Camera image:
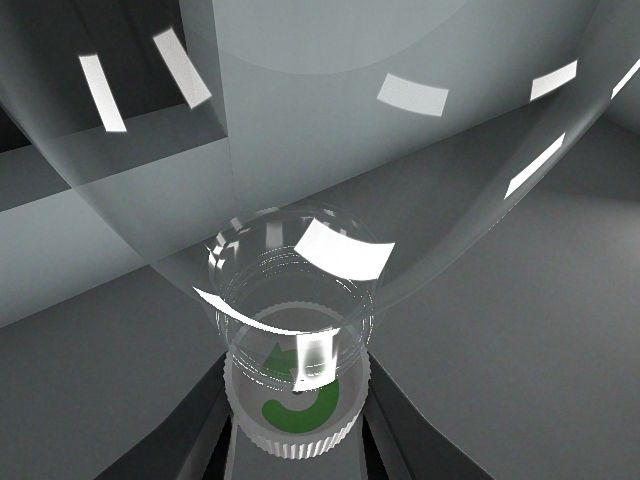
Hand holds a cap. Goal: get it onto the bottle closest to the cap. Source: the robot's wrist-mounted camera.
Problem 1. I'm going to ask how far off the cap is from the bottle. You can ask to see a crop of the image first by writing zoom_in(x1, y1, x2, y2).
zoom_in(110, 170, 420, 480)
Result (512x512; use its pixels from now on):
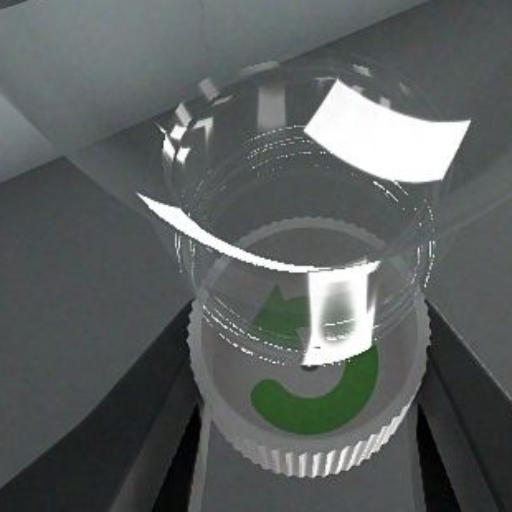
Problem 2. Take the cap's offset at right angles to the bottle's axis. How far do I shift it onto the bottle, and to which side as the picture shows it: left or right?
0.8 mm to the left
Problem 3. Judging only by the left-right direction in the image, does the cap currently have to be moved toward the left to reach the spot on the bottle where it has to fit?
Yes
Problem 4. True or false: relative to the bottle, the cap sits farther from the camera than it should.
False
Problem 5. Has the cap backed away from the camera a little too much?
No
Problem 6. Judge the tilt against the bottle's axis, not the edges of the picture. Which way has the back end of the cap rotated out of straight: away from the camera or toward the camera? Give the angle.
Away from the camera, 5.6°
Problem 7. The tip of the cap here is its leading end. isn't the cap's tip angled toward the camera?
yes
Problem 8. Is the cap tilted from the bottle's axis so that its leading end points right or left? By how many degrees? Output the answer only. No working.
Left, 0.4°
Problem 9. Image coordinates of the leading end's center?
(310, 323)
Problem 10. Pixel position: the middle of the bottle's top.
(306, 256)
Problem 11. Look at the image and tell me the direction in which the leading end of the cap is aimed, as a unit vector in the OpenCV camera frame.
[0.05, -0.60, -0.80]
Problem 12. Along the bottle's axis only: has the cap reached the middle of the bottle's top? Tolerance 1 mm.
No
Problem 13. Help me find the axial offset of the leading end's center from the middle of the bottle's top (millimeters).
11.4 mm
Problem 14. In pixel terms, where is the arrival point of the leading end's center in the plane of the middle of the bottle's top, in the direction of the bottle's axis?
(312, 280)
